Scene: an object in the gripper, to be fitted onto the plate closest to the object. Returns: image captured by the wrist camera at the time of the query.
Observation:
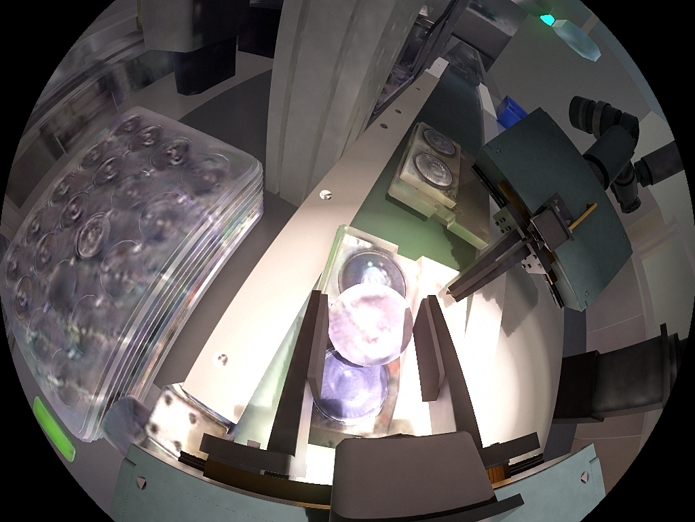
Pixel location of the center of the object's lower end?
(371, 323)
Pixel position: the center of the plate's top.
(365, 333)
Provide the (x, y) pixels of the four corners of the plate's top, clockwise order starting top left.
(342, 231), (421, 262), (387, 439), (285, 420)
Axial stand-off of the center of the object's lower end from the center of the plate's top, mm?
22.6 mm
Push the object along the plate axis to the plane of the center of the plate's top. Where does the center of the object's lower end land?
(357, 329)
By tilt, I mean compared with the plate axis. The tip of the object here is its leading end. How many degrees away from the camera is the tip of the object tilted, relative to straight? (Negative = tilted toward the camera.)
15°
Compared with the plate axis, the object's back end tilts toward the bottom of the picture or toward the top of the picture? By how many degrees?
8° up
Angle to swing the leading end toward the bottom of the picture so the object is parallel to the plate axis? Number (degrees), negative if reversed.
-8
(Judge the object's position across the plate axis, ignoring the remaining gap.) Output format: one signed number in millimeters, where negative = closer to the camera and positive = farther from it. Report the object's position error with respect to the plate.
-3.5
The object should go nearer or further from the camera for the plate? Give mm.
Further, 3.5 mm.
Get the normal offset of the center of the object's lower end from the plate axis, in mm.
5.5
